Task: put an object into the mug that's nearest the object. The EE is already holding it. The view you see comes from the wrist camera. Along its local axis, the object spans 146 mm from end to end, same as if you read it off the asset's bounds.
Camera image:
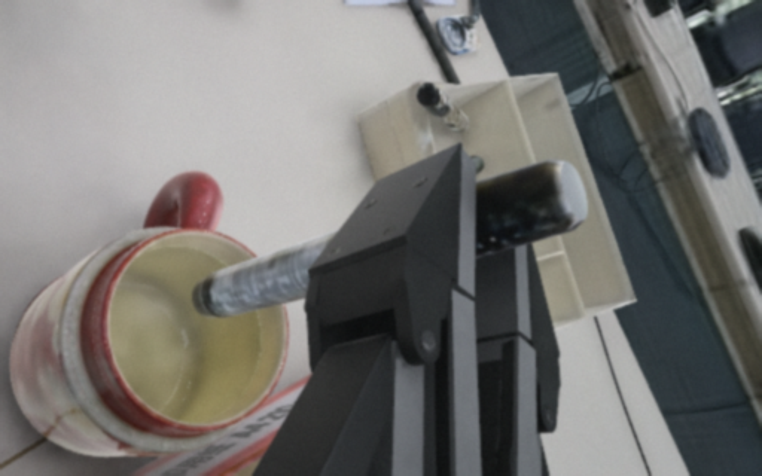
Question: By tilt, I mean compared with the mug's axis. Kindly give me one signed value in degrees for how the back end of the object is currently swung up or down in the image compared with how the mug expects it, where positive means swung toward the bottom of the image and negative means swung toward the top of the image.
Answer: +4°
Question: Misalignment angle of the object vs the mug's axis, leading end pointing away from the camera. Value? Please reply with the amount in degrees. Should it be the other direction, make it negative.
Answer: -1
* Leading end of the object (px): (208, 298)
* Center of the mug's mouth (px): (208, 324)
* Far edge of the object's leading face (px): (224, 292)
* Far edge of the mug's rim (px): (278, 294)
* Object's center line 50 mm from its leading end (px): (291, 274)
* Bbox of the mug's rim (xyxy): [110, 233, 285, 424]
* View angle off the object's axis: 33 degrees
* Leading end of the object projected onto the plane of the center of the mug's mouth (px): (202, 300)
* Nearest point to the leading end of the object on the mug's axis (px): (213, 322)
